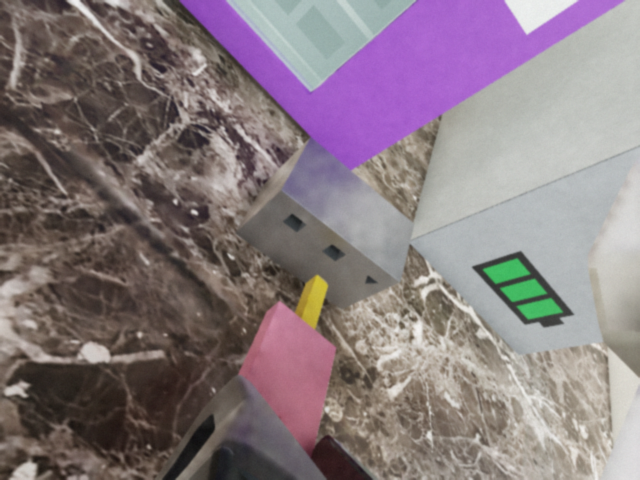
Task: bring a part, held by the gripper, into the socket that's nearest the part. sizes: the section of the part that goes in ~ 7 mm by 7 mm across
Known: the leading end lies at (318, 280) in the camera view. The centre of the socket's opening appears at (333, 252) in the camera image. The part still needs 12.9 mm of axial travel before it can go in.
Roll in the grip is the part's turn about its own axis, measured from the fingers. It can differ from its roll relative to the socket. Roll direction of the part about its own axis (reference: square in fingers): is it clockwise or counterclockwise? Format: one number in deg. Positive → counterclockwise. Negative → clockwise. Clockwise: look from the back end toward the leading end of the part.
0.0
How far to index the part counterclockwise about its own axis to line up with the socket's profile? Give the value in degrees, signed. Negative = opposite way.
0.8
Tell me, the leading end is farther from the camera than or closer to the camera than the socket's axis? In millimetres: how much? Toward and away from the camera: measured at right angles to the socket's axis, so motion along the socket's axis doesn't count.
5.3 mm farther
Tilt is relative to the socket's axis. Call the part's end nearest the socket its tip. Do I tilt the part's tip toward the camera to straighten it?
Yes.
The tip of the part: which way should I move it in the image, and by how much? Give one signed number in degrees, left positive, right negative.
-2.1°
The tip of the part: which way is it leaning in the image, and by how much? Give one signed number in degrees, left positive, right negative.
2.1°
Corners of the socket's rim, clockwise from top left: (321, 251), (332, 244), (346, 254), (335, 261)
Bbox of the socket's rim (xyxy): [321, 244, 346, 261]
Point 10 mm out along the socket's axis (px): (327, 270)
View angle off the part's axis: 37.0°
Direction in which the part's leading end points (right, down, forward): [0.19, -0.50, 0.85]
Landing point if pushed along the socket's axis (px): (326, 258)
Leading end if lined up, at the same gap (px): (325, 275)
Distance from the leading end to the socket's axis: 5.6 mm
